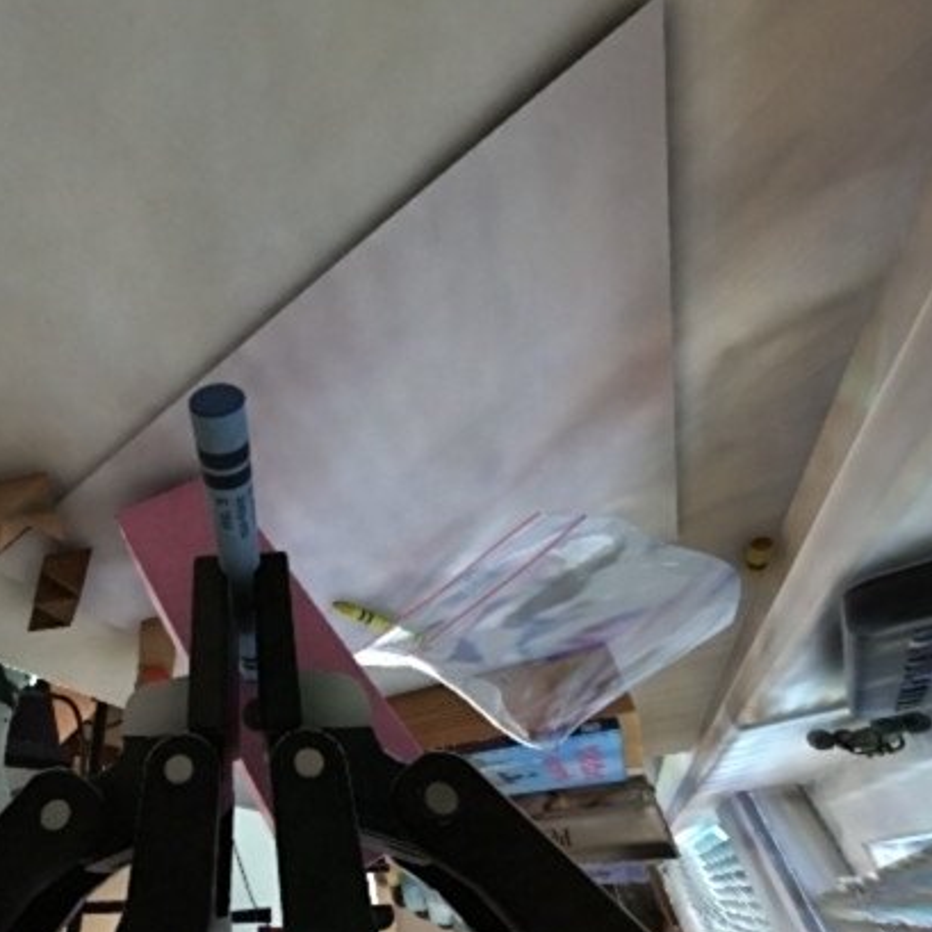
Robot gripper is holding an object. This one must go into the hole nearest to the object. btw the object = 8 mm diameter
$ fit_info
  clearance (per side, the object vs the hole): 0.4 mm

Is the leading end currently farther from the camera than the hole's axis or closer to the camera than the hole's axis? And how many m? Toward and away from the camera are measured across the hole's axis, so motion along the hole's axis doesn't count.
0.007 m farther
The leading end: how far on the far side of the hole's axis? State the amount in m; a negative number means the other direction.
0.007
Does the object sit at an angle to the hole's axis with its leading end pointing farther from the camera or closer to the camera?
Closer
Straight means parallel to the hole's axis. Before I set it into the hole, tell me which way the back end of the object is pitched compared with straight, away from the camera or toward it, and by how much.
Away from the camera by 3°
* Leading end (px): (257, 687)
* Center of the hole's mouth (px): (259, 714)
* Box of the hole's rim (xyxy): [245, 700, 274, 728]
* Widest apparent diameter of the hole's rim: 30 px
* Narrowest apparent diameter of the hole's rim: 28 px
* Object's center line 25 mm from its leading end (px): (251, 644)
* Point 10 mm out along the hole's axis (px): (258, 702)
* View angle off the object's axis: 26 degrees
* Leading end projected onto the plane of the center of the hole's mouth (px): (258, 692)
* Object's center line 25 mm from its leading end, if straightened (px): (252, 648)
